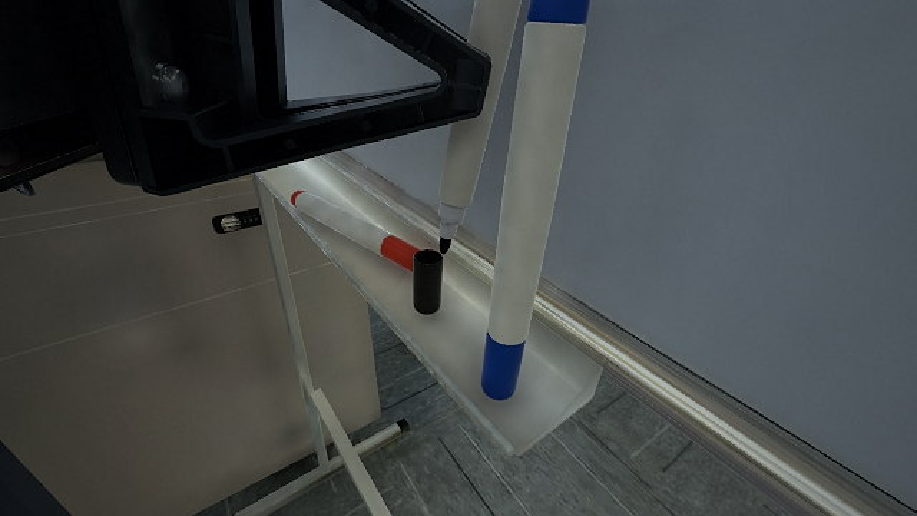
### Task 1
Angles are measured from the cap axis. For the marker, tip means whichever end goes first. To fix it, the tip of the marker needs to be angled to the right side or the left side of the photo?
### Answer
It needs to be angled to the right side.
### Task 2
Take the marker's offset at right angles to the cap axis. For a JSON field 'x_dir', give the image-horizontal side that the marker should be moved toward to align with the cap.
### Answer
left
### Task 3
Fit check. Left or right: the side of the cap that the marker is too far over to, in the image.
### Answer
Right
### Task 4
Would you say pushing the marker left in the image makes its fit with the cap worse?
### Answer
No
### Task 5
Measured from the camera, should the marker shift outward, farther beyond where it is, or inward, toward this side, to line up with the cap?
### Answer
Outward
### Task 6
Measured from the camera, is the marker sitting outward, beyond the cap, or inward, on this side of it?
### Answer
Inward
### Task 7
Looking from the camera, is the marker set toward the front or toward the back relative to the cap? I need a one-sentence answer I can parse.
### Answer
It is set toward the front.
